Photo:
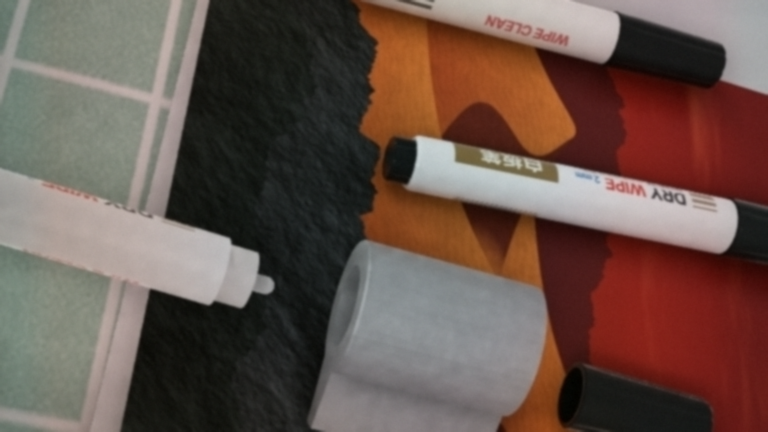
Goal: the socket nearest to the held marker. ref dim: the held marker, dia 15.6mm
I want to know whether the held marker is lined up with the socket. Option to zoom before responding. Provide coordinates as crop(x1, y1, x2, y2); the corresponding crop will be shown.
crop(0, 32, 400, 432)
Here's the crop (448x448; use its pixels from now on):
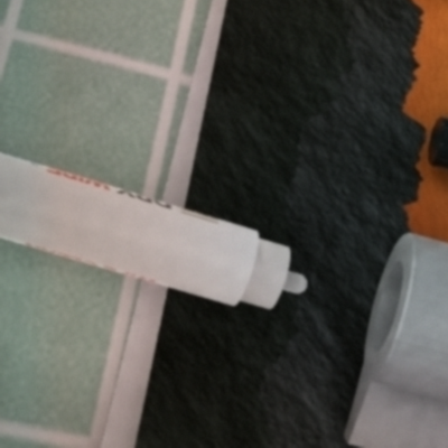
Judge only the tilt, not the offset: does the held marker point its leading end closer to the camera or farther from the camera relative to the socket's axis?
farther
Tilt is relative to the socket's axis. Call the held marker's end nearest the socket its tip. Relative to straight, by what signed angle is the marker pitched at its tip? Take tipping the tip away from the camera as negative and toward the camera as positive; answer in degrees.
-6°
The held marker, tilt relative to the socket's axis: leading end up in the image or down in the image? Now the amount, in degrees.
down, 2°
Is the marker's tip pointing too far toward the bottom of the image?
Yes
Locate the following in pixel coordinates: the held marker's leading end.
(306, 286)
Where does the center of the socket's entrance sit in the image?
(387, 306)
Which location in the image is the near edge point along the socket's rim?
(397, 308)
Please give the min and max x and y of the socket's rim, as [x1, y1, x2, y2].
[372, 261, 403, 352]
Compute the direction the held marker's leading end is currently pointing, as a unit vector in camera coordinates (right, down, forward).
[0.91, 0.30, 0.31]
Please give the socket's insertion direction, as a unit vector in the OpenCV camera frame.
[0.94, 0.26, 0.21]
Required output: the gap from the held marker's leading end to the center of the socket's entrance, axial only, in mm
17.5 mm
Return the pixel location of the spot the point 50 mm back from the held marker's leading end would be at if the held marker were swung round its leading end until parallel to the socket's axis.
(61, 222)
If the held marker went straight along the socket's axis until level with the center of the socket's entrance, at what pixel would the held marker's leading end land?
(387, 307)
